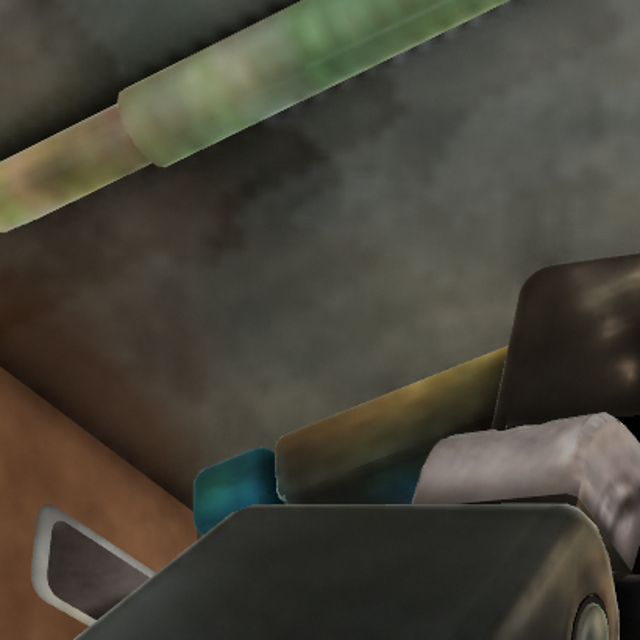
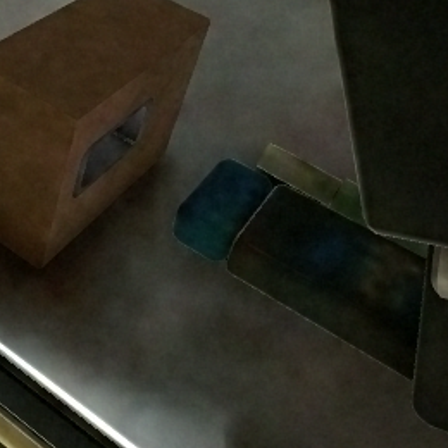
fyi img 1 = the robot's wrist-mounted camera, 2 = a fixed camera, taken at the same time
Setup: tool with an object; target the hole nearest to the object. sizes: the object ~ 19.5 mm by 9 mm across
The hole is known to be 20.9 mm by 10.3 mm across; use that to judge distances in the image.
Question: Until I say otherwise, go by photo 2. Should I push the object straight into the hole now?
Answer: Not yet. Twist the object 4.3° clockwise, as seen from its back end. Then slide it straight in.
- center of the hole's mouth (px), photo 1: (108, 587)
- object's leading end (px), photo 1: (232, 532)
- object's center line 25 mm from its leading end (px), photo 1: (419, 461)
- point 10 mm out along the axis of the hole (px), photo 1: (178, 558)
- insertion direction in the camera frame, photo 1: [-0.90, 0.40, 0.16]
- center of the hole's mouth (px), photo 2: (114, 146)
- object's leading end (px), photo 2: (195, 193)
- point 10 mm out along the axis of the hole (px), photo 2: (158, 172)
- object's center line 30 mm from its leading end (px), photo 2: (353, 281)
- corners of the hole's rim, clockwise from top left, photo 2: (90, 150), (148, 103), (135, 143), (79, 191)
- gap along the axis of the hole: 18 mm
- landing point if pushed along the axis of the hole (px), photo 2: (115, 145)
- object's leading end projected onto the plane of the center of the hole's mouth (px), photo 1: (106, 586)
